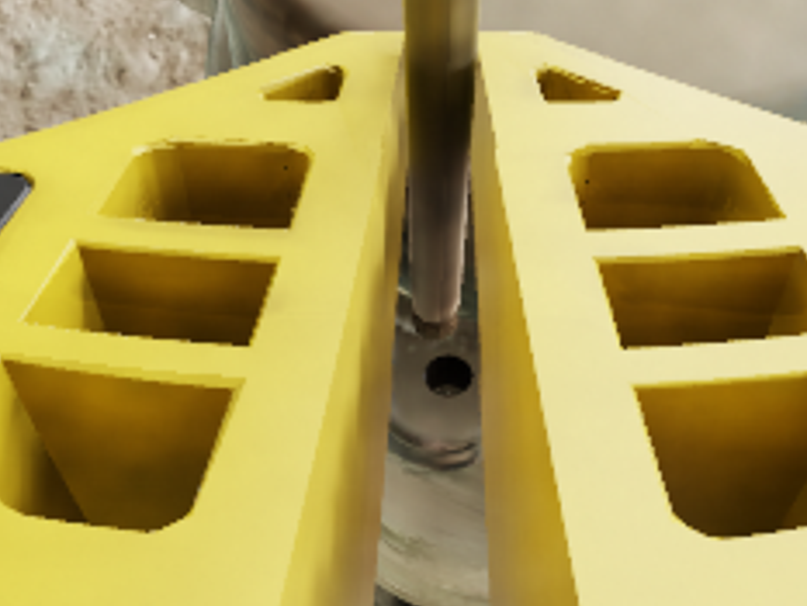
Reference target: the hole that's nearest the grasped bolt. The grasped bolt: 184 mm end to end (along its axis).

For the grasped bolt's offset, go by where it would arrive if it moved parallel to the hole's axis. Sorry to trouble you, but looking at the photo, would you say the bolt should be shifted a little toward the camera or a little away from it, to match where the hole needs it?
toward

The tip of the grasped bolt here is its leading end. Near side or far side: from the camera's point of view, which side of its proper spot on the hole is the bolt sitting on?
Far side

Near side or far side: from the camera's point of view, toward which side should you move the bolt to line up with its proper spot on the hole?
Near side

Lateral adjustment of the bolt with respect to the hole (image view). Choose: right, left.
Right

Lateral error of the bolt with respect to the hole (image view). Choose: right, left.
Left

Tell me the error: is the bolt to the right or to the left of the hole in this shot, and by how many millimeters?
To the left, 2 millimeters

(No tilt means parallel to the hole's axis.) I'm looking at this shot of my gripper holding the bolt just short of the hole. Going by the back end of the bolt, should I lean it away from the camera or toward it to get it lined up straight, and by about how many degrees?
Away from the camera, 8°

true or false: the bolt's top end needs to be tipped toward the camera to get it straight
false

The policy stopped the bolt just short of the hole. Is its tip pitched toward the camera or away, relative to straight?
Its tip is pitched away from the camera.
